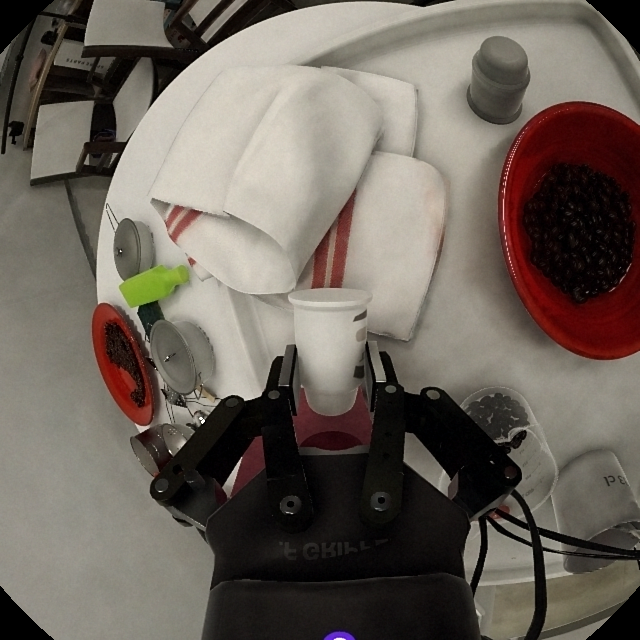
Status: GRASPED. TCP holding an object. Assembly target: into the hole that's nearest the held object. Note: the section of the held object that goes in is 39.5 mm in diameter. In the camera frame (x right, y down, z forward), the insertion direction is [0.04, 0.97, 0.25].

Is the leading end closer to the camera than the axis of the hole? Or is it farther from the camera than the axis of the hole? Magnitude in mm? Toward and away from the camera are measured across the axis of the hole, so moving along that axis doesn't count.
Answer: farther, 10.5 mm

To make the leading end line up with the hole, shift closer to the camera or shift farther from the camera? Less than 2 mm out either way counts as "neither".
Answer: closer
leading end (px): (331, 407)
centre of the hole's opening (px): (331, 450)
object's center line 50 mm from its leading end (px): (330, 330)
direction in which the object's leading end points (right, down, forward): [0.02, 0.97, 0.25]
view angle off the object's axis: 58°
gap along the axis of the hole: 26.6 mm
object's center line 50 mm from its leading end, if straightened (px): (328, 330)
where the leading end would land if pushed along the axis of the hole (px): (332, 440)
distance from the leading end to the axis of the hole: 10.6 mm
